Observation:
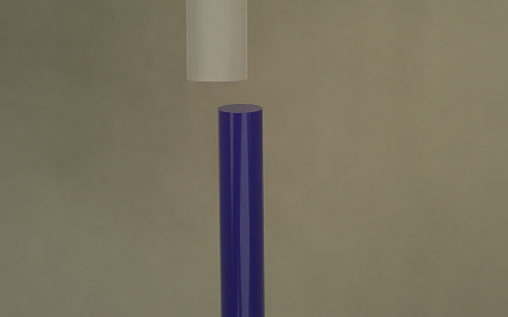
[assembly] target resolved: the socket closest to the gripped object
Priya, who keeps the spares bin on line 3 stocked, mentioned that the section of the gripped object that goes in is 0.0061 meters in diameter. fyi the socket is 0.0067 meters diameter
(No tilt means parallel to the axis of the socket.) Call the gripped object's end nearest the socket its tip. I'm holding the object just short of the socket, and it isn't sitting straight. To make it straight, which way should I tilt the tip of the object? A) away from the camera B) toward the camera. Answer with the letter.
A
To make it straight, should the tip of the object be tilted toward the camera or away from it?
The tip should be tilted 4° away from the camera.
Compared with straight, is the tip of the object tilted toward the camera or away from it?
The tip is tilted 4° toward the camera.
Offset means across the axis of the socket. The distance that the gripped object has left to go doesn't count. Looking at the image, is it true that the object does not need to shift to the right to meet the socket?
Yes
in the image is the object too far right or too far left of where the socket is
too far right
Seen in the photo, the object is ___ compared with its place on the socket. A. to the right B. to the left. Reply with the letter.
A
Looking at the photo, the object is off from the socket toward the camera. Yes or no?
Yes
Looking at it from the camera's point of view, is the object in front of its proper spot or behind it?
front
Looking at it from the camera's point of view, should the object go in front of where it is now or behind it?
behind
